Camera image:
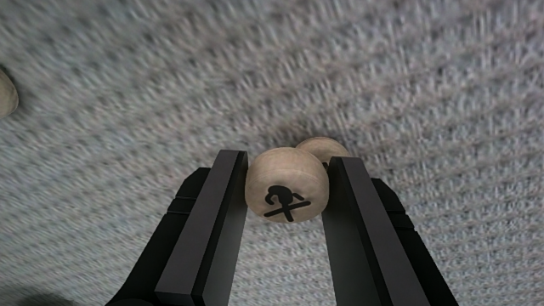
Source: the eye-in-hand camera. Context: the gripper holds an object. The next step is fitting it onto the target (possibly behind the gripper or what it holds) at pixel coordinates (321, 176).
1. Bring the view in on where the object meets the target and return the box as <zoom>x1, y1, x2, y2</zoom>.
<zoom>140, 36, 410, 306</zoom>
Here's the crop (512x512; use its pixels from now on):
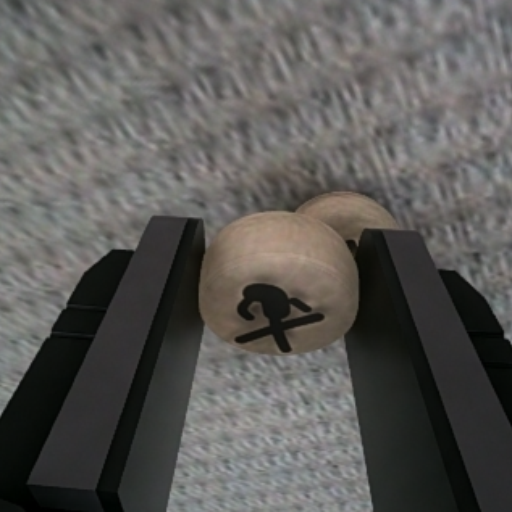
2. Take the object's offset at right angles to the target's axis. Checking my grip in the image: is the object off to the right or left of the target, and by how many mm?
Left, 12 mm
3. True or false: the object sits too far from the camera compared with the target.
False
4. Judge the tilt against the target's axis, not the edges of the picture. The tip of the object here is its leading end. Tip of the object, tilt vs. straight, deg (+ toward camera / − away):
10°
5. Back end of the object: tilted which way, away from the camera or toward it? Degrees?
Away from the camera, 10°
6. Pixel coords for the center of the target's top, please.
(343, 267)
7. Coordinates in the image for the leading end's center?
(277, 262)
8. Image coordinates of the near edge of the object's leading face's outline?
(267, 206)
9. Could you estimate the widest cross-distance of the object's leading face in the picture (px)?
145 px
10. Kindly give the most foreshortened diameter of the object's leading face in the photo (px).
100 px
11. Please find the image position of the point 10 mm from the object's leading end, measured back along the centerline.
(277, 311)
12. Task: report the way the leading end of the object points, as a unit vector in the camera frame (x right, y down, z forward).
[0.06, -0.65, 0.75]
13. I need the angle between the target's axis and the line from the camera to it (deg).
38°
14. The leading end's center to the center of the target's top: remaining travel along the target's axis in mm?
11 mm
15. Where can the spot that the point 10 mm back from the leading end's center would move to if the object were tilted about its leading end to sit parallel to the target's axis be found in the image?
(277, 303)
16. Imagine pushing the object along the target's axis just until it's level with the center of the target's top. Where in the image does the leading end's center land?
(278, 227)
